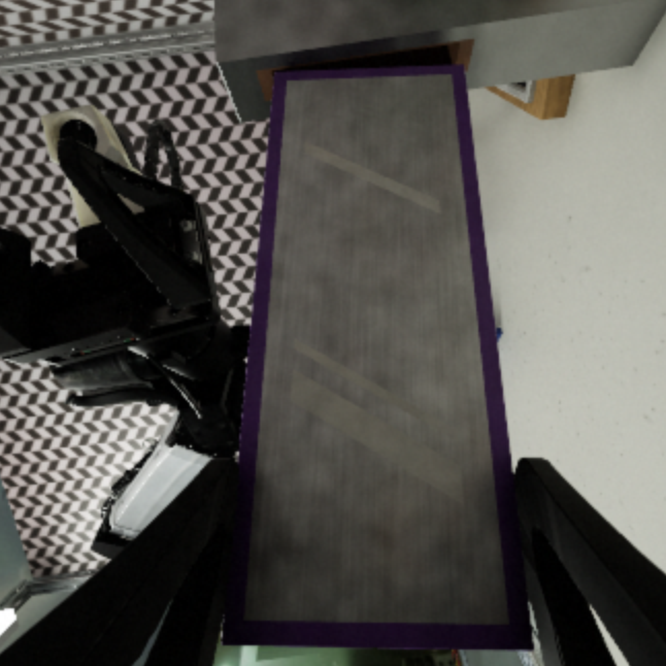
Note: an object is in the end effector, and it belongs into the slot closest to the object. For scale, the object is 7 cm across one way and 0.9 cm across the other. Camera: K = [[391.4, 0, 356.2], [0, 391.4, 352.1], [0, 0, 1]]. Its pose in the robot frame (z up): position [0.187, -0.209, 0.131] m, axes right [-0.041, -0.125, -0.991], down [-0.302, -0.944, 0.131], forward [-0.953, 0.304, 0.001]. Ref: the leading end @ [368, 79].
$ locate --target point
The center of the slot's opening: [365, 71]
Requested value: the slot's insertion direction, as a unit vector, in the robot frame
[0.00, 1.00, 0.00]

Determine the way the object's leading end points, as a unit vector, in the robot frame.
[-0.02, 0.99, -0.13]

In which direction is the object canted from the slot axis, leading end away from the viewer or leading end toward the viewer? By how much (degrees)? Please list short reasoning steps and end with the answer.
If it were straight, the object would be seen about 38° from end-on
It's seen about 37° from end-on
Its back end leans 38 - 37 = 1° toward the viewer, so its leading end points away from the viewer
=> 1 degree away

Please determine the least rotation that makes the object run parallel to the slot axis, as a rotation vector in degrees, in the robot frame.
[7, 0, -1]

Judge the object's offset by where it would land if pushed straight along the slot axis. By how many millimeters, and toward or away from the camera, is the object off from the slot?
1.9 mm toward the camera.

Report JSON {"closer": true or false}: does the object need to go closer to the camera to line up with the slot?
{"closer": false}

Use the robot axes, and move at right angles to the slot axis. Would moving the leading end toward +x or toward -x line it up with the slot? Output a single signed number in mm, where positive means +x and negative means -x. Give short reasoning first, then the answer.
Move to the right ≈ -0.6 mm, along [0.16, 0.00, -0.99]
Move away from the viewer ≈ 1.9 mm, along [-0.99, 0.00, -0.16]
x: -0.6 × 0.16 + 1.9 × -0.99 = -2.0 mm
=> -2.0

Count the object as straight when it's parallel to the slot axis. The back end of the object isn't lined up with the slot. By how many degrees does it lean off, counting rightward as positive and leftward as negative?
-7°
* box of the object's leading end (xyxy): [274, 63, 464, 94]
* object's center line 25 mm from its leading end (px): [369, 130]
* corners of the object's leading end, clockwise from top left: [274, 71], [464, 63], [459, 87], [279, 94]
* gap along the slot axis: 7.1 mm
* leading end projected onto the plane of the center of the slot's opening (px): [366, 65]
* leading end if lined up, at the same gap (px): [368, 84]
